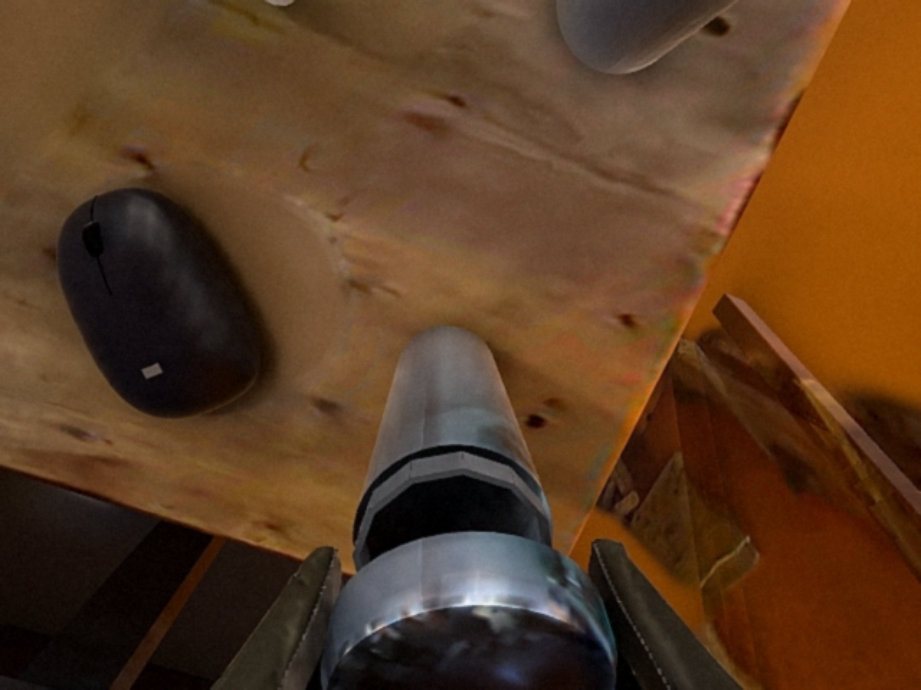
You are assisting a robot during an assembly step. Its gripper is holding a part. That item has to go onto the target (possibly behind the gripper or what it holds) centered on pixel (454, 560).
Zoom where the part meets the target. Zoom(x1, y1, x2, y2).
zoom(270, 220, 740, 690)
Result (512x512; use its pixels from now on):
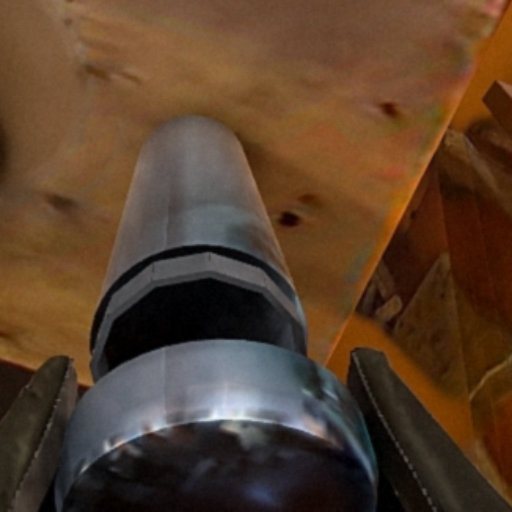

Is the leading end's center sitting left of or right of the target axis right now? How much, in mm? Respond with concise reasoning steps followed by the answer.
Leading end at [214, 449], target at [200, 371]
Gap along the axis ≈ 23.8 mm
Pushed straight on, it lands at [208, 354]
Its miss has a component of 8.6 px right
Scale that way ≈ 5.23 px/mm
Offset = 8.6 / 5.23 = 1.6 mm
Final answer: right, 1.6 mm

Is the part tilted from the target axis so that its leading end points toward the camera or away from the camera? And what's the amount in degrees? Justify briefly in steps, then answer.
If it were straight, the part would be seen about 43° from end-on
It's seen about 55° from end-on
Its rear end leans 55 - 43 = 12° away from the camera, so its leading end points toward the camera
Final answer: toward, 12°

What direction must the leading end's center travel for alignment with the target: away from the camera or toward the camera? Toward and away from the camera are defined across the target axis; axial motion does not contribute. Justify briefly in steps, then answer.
Leading end at [214, 449], target at [200, 371]
Gap along the axis ≈ 23.8 mm
Pushed straight on, it lands at [208, 354]
Its miss has a component of 16.3 px toward the camera
Scale that way ≈ 4.56 px/mm
Offset = 16.3 / 4.56 = 3.6 mm
Final answer: away
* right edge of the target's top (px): [309, 363]
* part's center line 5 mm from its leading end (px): [216, 482]
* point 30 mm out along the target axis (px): [206, 505]
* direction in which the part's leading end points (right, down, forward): [-0.04, -0.45, 0.89]
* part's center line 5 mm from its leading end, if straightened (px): [216, 476]
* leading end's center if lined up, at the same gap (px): [205, 470]
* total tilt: 13°
